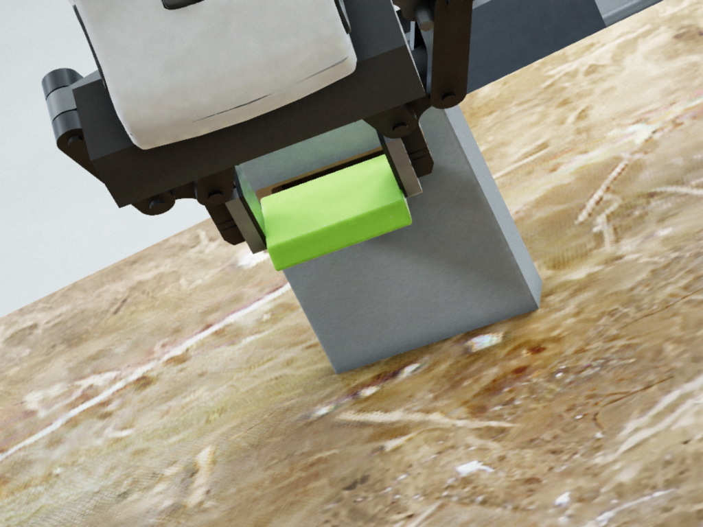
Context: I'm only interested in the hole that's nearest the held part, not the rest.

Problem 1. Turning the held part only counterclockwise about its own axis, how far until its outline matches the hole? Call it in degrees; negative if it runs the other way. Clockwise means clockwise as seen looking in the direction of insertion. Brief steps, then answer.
Across its leading end, its midline runs from (264, 210) to (395, 163)
Matched to the hole, that would run from (266, 215) to (393, 158)
So it's rolled about 5° clockwise
Answer: +5

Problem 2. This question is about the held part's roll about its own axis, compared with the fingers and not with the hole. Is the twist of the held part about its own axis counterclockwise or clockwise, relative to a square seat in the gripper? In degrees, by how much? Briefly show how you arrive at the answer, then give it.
Across its leading end, its midline runs from (264, 210) to (395, 163)
Square in the fingers, that would run from (264, 210) to (395, 162)
So it's rolled about 0°
Answer: 0 degrees

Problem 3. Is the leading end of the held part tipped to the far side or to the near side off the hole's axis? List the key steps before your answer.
Leading end at (329, 186)
30 mm back along its center line: (335, 217)
If it were straight, that would be at (317, 228)
The difference has a component of 14.3 px to the near side
At about 2.59 px/mm, that's 14.3 / 2.59 = 5.5 mm
Its rear end leans asin(5.5 / 30) = 11° that way, so its leading end points to the far side
Answer: far side

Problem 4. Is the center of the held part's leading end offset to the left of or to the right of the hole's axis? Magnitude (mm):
left, 3.4 mm

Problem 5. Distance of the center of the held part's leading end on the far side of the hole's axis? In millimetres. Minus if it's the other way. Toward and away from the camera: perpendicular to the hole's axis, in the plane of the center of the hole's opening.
-2.7

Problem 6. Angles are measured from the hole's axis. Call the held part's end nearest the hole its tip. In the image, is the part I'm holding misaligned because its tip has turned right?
No

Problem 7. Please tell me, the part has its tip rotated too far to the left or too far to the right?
Too far to the left.

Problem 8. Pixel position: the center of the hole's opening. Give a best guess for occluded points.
(341, 180)

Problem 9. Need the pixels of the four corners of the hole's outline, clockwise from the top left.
(269, 189), (400, 143), (414, 171), (284, 217)

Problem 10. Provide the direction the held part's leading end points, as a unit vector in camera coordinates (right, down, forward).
[-0.07, -0.36, 0.93]

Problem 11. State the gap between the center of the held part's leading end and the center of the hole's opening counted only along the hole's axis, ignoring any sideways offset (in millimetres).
11.6 mm

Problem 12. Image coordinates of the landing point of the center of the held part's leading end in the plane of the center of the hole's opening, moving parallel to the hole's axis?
(334, 171)

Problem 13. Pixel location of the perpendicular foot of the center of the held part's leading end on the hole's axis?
(337, 196)
